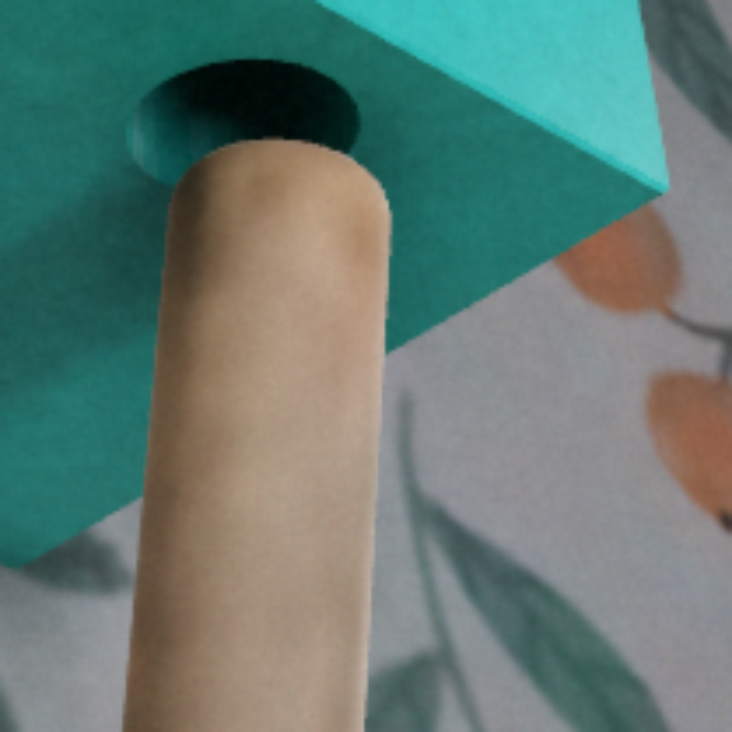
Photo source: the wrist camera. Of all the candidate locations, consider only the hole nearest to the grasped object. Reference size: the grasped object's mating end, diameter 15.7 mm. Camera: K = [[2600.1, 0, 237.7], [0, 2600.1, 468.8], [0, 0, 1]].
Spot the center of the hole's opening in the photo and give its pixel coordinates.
(243, 131)

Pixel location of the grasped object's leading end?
(283, 163)

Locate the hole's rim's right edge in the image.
(360, 121)

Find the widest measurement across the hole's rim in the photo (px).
234 px

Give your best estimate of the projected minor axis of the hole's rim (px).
138 px

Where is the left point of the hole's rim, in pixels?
(126, 141)

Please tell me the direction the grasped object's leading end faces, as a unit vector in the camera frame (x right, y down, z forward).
[0.07, -0.92, 0.38]

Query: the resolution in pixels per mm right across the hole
14.1

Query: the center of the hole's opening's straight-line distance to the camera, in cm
18.6 cm

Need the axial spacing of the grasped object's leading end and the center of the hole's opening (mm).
1.3 mm

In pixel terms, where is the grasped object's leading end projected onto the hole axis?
(244, 146)

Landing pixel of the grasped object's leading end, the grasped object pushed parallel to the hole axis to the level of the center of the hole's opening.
(282, 148)

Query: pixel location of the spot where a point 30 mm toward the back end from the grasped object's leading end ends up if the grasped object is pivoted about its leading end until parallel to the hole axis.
(316, 536)

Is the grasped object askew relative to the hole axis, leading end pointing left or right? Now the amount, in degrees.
right, 8°

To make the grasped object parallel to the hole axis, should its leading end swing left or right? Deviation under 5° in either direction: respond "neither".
left

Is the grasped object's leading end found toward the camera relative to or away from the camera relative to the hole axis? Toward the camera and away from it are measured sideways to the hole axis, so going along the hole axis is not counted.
away

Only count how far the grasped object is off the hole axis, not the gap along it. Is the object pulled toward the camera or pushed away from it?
pushed

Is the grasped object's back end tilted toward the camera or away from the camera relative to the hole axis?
away

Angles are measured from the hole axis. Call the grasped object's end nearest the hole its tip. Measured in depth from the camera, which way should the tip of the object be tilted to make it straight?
Away from the camera
